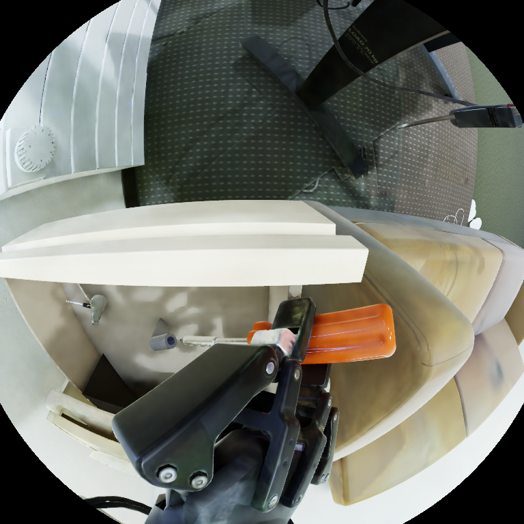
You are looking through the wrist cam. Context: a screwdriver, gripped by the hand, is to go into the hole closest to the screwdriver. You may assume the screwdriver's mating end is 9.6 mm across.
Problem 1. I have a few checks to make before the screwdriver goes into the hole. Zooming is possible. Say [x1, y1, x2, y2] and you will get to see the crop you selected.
[130, 300, 230, 400]
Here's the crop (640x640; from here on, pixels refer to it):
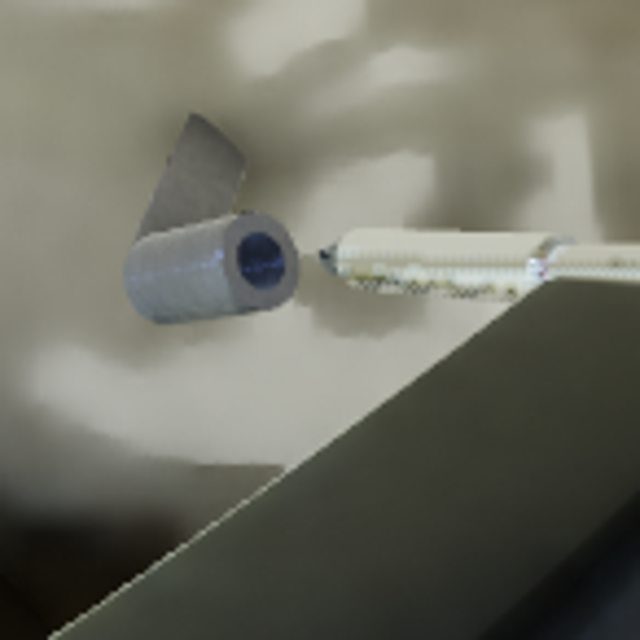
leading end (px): (319, 255)
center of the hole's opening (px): (261, 261)
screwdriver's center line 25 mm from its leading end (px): (405, 262)
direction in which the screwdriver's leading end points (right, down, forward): [-0.80, 0.24, 0.55]
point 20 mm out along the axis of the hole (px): (332, 246)
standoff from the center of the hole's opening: 17.4 mm
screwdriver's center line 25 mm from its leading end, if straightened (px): (421, 233)
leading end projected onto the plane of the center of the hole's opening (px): (257, 267)
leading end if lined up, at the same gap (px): (322, 248)

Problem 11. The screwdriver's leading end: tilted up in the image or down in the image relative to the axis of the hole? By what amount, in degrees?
up, 8°

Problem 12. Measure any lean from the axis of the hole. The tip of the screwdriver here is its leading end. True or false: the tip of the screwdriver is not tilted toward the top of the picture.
False

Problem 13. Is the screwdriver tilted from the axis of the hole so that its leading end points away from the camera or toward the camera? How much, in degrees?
away, 10°

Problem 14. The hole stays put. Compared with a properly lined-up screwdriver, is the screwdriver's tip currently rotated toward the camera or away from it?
The tip is rotated 10° away from the camera.

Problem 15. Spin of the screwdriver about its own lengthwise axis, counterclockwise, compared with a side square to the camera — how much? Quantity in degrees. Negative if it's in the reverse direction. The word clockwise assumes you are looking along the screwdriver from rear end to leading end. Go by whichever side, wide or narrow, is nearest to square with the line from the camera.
32

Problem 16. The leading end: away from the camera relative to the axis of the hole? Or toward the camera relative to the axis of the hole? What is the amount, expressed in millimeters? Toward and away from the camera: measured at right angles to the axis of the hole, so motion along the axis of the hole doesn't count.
toward, 1.2 mm
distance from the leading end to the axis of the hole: 1.5 mm
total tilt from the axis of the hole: 13°
